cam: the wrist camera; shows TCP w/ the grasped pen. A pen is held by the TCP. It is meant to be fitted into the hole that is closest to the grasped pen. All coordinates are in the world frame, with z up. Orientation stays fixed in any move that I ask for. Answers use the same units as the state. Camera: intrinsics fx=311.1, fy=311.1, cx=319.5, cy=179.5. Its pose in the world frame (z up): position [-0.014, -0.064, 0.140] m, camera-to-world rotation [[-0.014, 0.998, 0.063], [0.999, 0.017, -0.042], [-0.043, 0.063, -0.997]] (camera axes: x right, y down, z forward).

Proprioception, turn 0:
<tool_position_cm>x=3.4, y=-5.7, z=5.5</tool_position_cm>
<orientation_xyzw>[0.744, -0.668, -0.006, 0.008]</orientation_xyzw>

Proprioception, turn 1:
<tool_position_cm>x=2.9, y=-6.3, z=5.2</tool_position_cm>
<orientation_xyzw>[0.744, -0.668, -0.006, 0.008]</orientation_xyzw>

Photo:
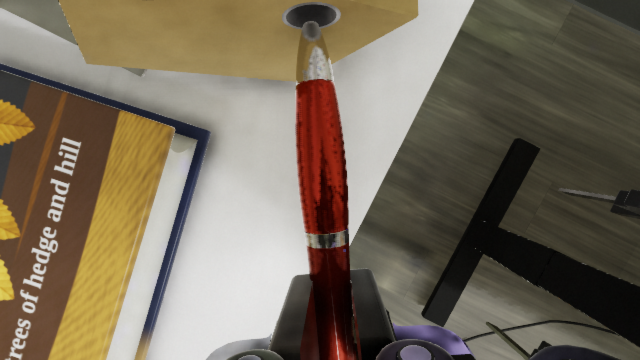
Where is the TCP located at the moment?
x=2.9, y=-6.3, z=5.2
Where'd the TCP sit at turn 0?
x=3.4, y=-5.7, z=5.5
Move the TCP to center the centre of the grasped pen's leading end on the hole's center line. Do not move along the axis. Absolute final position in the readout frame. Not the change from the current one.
x=2.9, y=-6.3, z=5.4
